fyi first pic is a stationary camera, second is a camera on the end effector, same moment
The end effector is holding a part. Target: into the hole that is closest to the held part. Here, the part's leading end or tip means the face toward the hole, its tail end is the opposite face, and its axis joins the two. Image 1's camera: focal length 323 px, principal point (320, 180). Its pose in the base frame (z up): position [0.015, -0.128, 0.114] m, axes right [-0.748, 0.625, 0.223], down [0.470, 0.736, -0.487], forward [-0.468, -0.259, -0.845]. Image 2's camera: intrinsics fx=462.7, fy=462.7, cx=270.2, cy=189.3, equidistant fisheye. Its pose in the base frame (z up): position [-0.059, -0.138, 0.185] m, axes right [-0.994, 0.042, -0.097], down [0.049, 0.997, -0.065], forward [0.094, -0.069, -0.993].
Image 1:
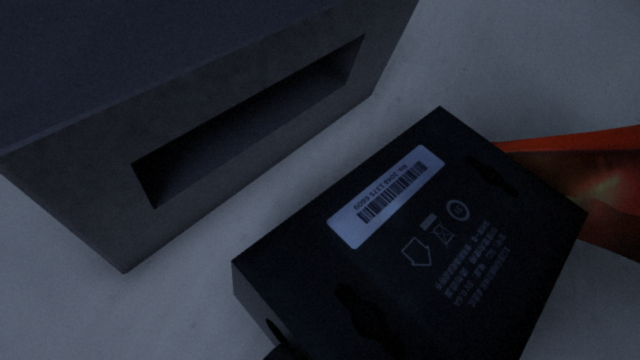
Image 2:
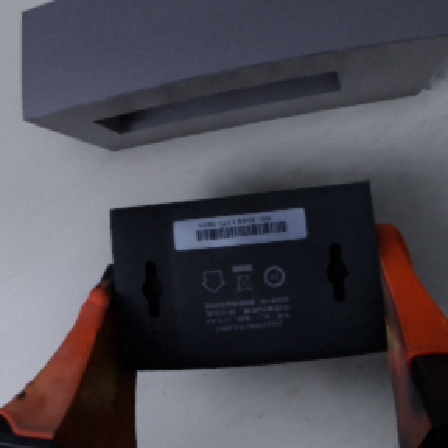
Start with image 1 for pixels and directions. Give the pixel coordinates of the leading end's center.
(350, 187)
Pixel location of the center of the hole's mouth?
(271, 111)
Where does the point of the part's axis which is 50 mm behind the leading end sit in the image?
(497, 322)
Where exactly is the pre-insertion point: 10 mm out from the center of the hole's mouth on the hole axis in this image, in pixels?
(294, 133)
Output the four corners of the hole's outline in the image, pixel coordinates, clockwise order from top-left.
(130, 163), (365, 32), (345, 84), (153, 209)
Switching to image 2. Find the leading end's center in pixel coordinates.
(239, 200)
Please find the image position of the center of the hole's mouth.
(220, 103)
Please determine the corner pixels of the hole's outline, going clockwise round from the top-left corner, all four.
(92, 121), (345, 69), (341, 90), (120, 134)
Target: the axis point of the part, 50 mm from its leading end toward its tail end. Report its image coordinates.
(255, 353)
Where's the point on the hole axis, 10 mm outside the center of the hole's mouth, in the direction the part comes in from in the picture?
(224, 132)
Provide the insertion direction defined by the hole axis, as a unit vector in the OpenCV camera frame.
[-0.16, -0.98, 0.08]
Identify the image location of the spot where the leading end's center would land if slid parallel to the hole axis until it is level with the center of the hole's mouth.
(224, 104)
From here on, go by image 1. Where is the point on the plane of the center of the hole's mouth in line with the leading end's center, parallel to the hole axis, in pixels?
(273, 116)
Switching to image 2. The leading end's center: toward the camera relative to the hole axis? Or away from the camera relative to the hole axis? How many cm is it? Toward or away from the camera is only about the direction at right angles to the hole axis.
Away, 0.27 cm
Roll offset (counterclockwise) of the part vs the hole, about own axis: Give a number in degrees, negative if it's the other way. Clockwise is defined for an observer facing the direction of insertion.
-2.8
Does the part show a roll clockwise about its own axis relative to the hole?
Yes
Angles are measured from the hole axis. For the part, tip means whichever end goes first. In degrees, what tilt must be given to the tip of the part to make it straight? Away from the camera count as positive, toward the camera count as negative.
-4.8°
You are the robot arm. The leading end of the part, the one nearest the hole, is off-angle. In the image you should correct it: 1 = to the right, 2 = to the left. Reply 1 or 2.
2
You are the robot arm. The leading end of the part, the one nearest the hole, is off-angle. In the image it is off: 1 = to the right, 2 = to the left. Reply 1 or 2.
1
